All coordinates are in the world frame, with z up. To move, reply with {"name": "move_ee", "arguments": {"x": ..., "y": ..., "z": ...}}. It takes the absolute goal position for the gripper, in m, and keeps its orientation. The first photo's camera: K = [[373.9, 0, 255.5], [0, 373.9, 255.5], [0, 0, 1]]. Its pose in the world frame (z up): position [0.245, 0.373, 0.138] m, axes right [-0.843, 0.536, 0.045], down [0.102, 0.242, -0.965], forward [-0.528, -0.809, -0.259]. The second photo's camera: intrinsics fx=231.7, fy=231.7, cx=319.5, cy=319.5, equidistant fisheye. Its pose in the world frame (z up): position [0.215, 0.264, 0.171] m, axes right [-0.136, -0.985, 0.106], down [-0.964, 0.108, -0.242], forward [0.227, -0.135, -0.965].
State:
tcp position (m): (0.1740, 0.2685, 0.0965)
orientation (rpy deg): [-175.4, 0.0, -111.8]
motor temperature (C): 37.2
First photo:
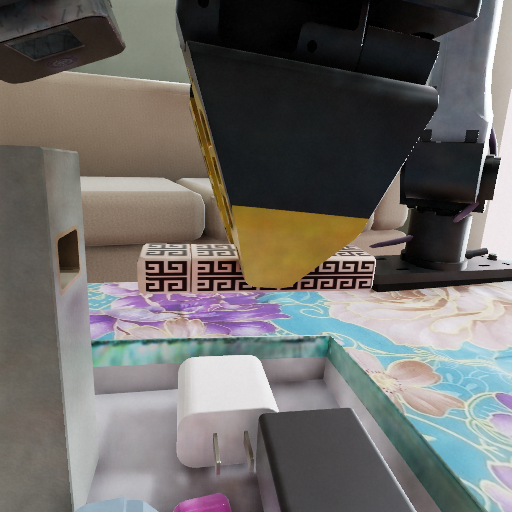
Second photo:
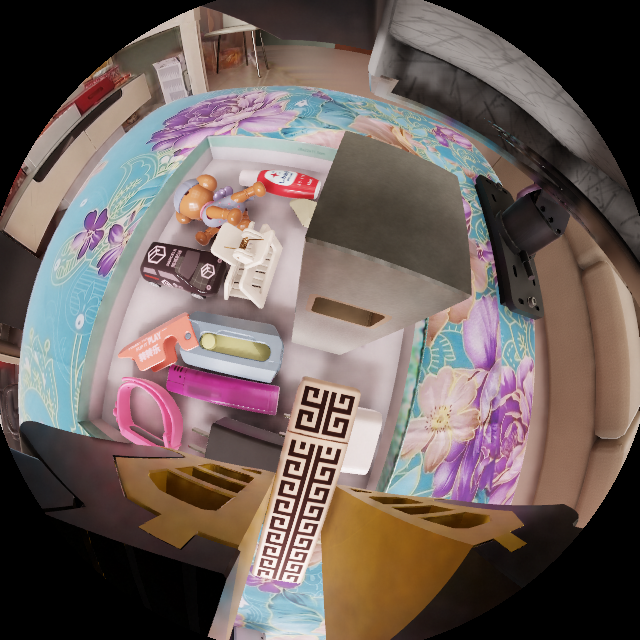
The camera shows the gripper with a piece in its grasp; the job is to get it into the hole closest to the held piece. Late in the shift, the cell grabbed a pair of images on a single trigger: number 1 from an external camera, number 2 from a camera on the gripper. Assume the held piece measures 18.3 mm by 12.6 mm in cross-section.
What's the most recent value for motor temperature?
37.2 C

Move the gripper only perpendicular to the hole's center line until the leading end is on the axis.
{"name": "move_ee", "arguments": {"x": 0.1743, "y": 0.2691, "z": 0.1003}}
